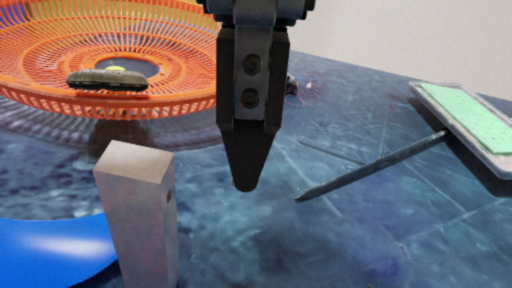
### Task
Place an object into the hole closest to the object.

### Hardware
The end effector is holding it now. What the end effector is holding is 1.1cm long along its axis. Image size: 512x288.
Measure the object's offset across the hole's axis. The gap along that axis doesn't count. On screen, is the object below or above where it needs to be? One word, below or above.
above
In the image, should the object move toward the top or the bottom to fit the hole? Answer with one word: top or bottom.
bottom
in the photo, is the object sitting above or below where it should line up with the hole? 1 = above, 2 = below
1
